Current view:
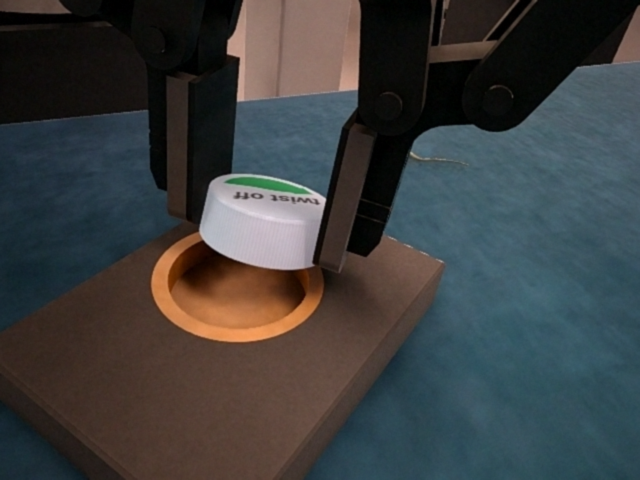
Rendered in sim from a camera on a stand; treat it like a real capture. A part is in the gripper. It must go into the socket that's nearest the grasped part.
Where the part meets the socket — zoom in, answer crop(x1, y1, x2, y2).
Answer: crop(80, 120, 370, 410)
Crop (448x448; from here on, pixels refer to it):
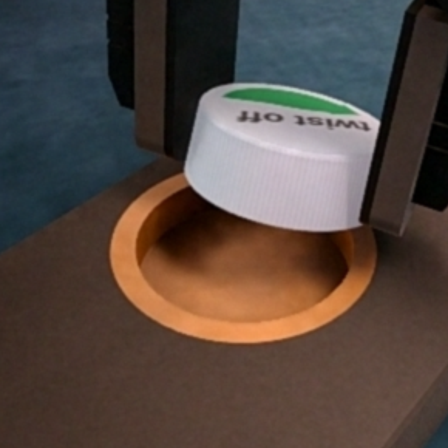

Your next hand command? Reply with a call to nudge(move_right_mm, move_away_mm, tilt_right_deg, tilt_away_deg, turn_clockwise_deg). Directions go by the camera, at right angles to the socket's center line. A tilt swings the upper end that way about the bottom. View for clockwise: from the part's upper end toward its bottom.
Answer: nudge(-5.8, -6.8, -9, -15, 0)
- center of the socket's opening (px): [246, 241]
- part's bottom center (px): [283, 184]
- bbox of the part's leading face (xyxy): [184, 145, 379, 231]
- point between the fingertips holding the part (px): [293, 133]
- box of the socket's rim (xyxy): [135, 175, 353, 322]
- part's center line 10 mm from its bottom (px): [296, 129]
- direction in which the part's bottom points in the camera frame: [-0.24, 0.90, 0.37]
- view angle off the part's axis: 67 degrees
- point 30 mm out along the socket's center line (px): [250, 86]
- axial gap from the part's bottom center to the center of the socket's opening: 7.0 mm
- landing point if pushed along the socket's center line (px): [282, 216]
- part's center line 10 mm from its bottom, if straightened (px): [286, 135]
